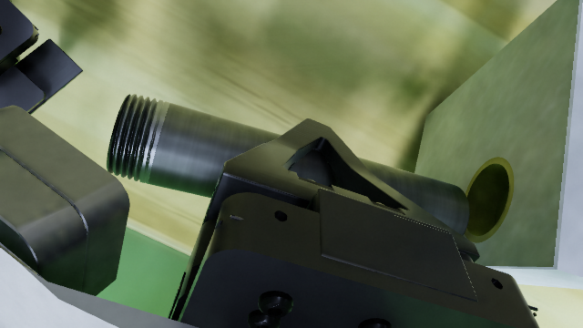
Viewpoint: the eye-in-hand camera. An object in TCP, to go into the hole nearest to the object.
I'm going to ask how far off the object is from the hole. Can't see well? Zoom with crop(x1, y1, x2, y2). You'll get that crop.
crop(340, 100, 540, 300)
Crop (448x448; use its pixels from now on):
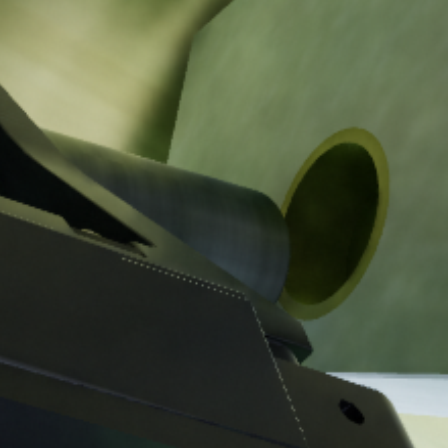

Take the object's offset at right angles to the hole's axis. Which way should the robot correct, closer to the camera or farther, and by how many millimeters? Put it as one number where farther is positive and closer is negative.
-18.5 mm

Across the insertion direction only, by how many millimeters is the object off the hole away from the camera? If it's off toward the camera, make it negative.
+18.5 mm

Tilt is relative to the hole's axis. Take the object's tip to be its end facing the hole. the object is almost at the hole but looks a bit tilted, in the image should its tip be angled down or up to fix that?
its tip should be angled down.

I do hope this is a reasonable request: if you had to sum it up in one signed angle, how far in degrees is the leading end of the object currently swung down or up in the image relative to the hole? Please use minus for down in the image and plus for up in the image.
+1.6°

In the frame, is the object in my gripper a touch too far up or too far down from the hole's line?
down

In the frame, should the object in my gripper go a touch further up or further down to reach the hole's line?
up

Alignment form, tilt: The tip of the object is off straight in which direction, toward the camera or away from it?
The tip is off straight by 16.9° away from the camera.

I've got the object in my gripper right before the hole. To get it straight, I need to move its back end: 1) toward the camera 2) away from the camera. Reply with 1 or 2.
2
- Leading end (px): (235, 261)
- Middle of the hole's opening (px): (324, 222)
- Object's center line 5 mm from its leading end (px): (216, 256)
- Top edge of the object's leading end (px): (256, 190)
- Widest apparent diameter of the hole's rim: 170 px
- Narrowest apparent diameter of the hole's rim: 87 px
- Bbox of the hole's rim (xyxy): [278, 142, 378, 304]
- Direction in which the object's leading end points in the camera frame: [0.92, 0.25, 0.29]
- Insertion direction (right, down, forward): [0.96, 0.29, 0.00]
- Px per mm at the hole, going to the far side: 2.7
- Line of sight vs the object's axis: 49.9 degrees
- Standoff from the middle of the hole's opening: 6.3 mm
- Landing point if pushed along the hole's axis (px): (263, 269)
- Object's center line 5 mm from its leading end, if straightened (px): (213, 254)
